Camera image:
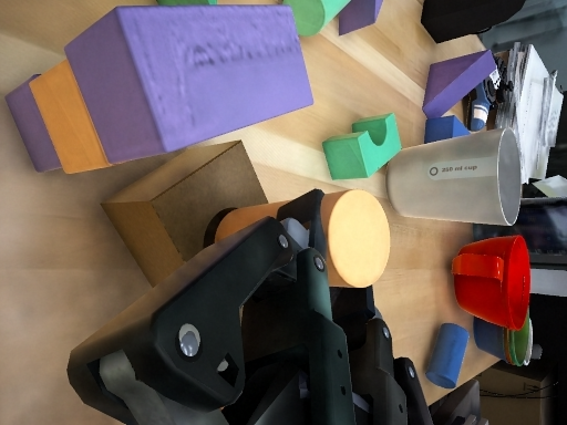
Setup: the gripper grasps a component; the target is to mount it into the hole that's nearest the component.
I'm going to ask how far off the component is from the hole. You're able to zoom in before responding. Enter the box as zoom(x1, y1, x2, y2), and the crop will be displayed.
zoom(160, 110, 460, 410)
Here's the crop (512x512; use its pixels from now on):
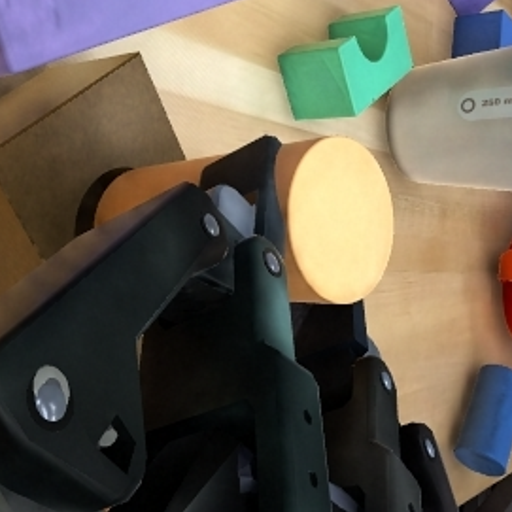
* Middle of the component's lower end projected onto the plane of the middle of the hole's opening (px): [126, 228]
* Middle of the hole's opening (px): [125, 228]
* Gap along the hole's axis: 9.3 mm
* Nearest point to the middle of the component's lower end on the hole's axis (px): [145, 230]
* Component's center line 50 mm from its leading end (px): [264, 222]
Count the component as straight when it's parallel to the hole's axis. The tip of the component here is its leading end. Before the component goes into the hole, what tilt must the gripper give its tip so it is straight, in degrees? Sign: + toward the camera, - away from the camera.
+7.2°
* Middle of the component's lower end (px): [146, 229]
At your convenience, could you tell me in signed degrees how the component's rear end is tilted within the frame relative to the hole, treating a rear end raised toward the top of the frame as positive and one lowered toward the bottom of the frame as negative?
+4.0°
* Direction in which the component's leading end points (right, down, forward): [-0.66, 0.09, 0.74]
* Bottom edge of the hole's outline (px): [120, 292]
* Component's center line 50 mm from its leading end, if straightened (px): [279, 237]
